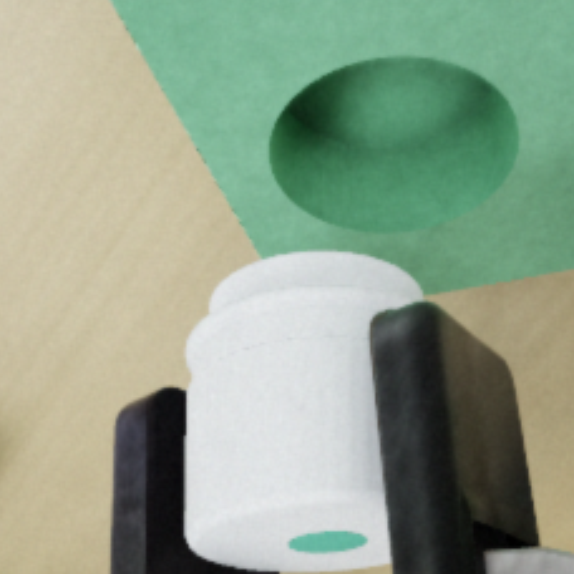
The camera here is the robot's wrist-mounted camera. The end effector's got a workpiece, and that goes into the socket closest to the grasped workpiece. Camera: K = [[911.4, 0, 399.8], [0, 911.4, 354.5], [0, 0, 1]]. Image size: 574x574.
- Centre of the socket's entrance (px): (394, 155)
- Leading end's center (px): (317, 307)
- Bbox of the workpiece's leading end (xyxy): [209, 250, 423, 354]
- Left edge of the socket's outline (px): (269, 162)
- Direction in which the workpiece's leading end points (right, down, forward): [-0.08, -0.90, 0.44]
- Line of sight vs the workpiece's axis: 61°
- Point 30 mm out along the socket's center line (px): (413, 345)
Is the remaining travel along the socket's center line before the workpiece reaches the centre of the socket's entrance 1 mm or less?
No
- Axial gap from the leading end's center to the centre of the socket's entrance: 24.2 mm
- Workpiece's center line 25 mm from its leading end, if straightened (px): (325, 503)
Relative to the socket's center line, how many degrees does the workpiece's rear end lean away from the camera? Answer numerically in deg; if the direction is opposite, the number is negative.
4
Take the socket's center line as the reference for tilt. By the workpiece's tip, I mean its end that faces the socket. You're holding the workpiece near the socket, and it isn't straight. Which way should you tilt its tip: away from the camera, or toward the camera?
away
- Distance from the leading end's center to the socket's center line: 11.1 mm
